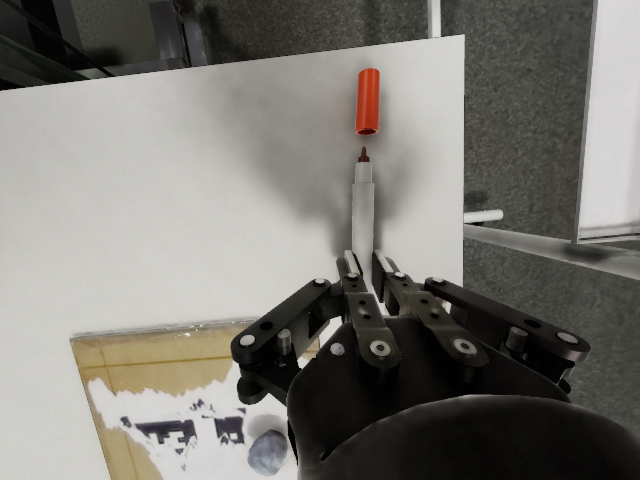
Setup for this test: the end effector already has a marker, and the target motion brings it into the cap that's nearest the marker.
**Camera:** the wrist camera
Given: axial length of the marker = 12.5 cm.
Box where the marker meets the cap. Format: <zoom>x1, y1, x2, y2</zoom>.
<zoom>310, 100, 410, 200</zoom>
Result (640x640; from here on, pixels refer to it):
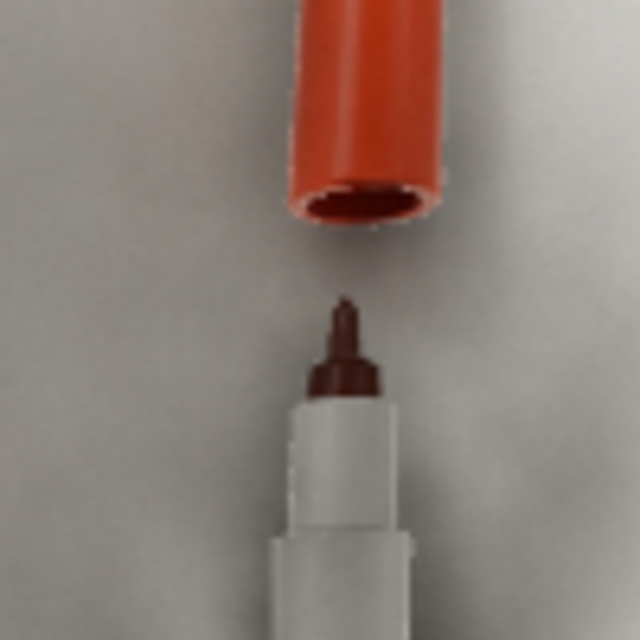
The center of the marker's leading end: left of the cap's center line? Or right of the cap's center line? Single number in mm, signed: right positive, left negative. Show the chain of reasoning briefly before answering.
Leading end at (345, 292), cap at (363, 205)
Gap along the axis ≈ 8.8 mm
Pushed straight in, it lands at (348, 206)
Its miss has a component of 15.4 px left
Scale that way ≈ 9.45 px/mm
Offset = 15.4 / 9.45 = 1.6 mm
Answer: -1.6
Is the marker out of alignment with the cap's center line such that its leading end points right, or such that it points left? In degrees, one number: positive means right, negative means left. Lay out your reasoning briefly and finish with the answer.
Leading end at (345, 292)
30 mm back along its center line: (341, 572)
If it were straight, that would be at (335, 573)
The difference has a component of 6.0 px right
At about 9.06 px/mm, that's 6.0 / 9.06 = 0.7 mm
Its tail end leans asin(0.7 / 30) = 1° that way, so its leading end points left
Answer: -1
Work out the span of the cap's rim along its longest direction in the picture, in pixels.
114 px
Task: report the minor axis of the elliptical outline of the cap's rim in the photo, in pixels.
33 px
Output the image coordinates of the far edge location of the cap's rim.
(362, 221)
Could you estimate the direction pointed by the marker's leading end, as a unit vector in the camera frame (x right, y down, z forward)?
[-0.01, -0.99, -0.12]
